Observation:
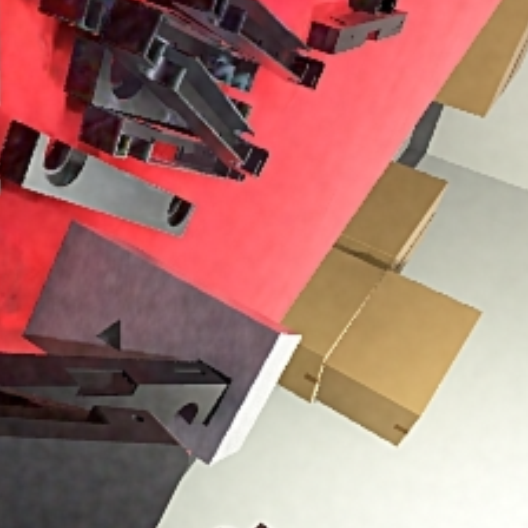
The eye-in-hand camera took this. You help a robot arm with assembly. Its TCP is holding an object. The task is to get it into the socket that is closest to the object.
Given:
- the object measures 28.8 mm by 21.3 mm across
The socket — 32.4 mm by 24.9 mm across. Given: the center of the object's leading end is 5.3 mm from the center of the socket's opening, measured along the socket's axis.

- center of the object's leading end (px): (202, 392)
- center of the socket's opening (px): (202, 392)
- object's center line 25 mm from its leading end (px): (176, 393)
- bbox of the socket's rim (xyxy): [173, 358, 232, 427]
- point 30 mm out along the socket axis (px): (181, 396)
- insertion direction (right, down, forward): [0.43, -0.01, 0.90]
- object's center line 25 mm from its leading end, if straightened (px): (184, 396)
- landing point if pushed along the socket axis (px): (205, 392)

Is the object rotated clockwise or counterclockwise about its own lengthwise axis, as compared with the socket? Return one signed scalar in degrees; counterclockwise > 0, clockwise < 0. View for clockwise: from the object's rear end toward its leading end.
-6

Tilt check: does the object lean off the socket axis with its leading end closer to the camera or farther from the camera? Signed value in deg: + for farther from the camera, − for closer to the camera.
-10

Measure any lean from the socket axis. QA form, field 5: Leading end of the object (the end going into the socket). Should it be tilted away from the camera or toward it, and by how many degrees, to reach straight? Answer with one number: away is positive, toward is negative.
10°

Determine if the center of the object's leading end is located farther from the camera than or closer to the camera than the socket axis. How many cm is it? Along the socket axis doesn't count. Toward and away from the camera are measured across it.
0.19 cm closer

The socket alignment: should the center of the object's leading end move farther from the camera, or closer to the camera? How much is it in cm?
0.19 cm farther

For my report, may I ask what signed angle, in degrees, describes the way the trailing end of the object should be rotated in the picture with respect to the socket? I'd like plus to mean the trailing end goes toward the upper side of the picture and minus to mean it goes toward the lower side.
-5°

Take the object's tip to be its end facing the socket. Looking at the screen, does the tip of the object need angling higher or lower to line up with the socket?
Higher
